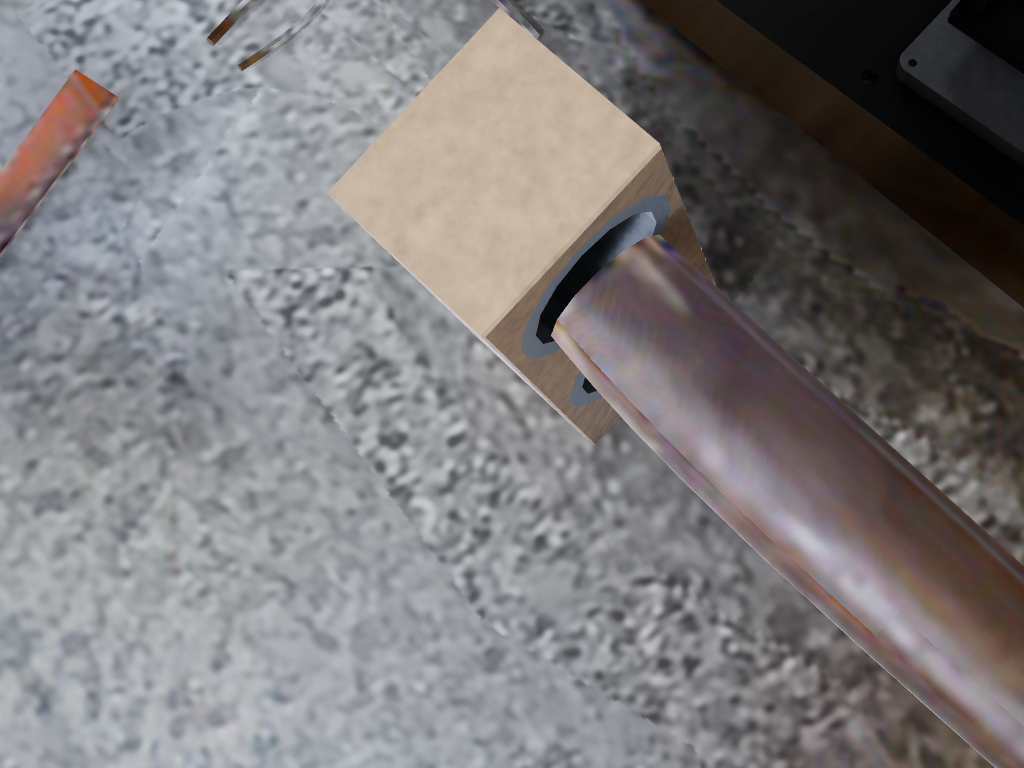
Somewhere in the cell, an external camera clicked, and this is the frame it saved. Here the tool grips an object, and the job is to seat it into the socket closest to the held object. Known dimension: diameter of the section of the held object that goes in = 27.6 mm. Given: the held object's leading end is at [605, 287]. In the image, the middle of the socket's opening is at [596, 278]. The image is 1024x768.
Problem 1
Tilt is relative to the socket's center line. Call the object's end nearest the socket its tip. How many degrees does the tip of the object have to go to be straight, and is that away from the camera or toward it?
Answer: 3°, away from the camera
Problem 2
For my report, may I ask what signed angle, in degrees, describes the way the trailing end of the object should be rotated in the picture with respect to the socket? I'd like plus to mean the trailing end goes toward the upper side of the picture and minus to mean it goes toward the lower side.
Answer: +3°
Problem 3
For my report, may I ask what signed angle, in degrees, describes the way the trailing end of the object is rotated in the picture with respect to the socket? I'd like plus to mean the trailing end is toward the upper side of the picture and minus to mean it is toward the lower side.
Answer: -3°
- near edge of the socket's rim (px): [577, 260]
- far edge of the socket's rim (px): [614, 294]
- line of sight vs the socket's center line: 73°
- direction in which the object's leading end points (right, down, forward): [-0.68, -0.69, 0.24]
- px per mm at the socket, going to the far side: 1.7
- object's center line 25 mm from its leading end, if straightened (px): [713, 383]
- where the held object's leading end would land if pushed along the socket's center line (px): [596, 279]
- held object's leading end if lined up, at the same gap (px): [606, 286]
